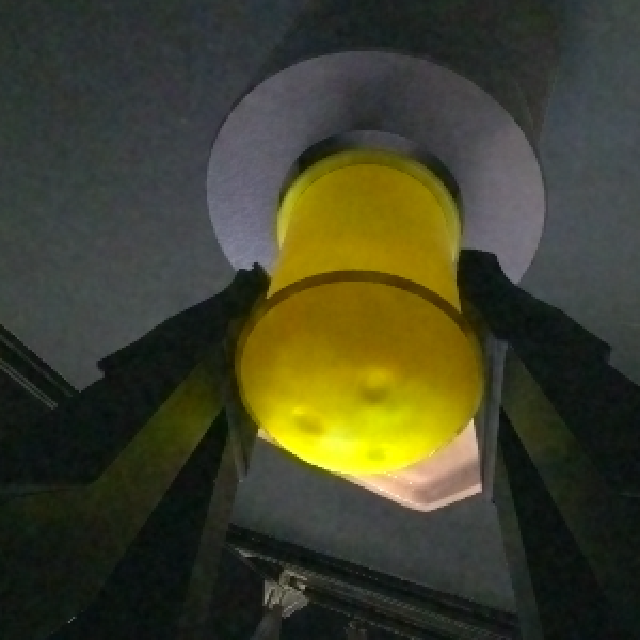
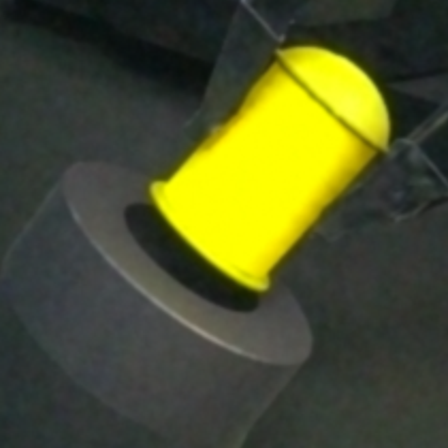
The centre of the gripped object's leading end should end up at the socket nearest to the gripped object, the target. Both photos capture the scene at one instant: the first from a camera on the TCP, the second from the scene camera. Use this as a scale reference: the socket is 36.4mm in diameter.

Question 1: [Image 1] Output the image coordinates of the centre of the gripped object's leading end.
(367, 232)
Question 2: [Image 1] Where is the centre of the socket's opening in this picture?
(369, 215)
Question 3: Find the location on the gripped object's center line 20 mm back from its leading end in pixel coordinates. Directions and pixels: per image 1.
(364, 291)
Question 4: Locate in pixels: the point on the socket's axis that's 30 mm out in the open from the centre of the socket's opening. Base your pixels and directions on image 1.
(349, 317)
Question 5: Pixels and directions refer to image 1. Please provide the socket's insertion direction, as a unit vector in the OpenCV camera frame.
[0.14, -0.53, 0.83]
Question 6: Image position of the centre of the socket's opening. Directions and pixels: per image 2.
(192, 256)
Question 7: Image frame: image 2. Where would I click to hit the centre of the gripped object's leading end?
(207, 238)
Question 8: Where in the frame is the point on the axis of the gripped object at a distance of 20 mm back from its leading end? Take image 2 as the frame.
(267, 171)
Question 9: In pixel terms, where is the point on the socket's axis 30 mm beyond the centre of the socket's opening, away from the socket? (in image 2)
(273, 151)
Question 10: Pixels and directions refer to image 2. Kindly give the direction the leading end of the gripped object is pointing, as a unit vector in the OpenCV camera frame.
[-0.67, 0.74, 0.09]
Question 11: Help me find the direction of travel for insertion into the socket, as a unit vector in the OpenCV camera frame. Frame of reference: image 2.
[-0.60, 0.78, 0.19]
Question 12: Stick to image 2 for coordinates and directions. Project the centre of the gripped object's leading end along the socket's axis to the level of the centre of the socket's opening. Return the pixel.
(193, 257)
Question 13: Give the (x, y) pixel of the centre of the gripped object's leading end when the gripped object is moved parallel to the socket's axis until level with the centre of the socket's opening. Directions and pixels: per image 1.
(370, 216)
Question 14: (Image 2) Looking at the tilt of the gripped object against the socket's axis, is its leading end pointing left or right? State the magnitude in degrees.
4.5 deg left
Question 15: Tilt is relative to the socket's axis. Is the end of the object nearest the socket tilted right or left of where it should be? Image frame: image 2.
left
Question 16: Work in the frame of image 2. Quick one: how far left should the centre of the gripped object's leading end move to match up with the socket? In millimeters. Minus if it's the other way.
0
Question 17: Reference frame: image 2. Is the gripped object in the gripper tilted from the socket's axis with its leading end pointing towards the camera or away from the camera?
Towards
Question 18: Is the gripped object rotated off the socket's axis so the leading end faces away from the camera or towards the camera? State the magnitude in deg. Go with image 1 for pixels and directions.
6.3 deg away
